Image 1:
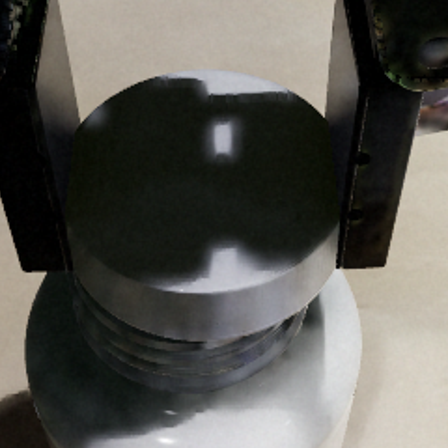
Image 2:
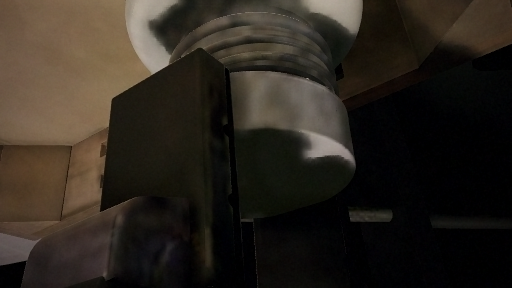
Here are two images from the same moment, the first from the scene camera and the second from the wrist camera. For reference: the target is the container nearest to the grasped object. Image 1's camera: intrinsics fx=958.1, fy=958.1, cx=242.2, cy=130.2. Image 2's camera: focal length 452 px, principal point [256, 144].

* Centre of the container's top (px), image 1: [190, 240]
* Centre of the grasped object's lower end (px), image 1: [205, 219]
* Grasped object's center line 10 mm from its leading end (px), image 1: [204, 174]
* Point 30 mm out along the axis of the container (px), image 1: [183, 101]
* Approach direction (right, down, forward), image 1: [-0.01, 0.66, 0.75]
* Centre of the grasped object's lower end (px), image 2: [248, 132]
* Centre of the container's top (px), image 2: [255, 117]
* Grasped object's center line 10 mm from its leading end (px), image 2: [252, 177]
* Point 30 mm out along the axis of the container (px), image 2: [268, 257]
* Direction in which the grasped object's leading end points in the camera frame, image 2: [-0.07, -0.87, 0.49]
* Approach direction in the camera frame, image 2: [-0.08, -0.86, 0.51]
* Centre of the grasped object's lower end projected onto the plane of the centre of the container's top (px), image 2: [247, 113]
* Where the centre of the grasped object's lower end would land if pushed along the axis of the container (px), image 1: [206, 237]
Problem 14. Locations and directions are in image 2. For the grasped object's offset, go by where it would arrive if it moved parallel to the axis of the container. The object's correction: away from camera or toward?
Away from the camera.
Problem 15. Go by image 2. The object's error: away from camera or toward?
Toward the camera.
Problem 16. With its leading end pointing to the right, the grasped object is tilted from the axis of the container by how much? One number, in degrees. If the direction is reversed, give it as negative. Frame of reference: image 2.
1
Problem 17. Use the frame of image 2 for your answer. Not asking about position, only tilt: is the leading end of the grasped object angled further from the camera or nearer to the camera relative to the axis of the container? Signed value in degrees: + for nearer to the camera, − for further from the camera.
1
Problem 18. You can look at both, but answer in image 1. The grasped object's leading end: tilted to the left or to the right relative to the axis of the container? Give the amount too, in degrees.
0°
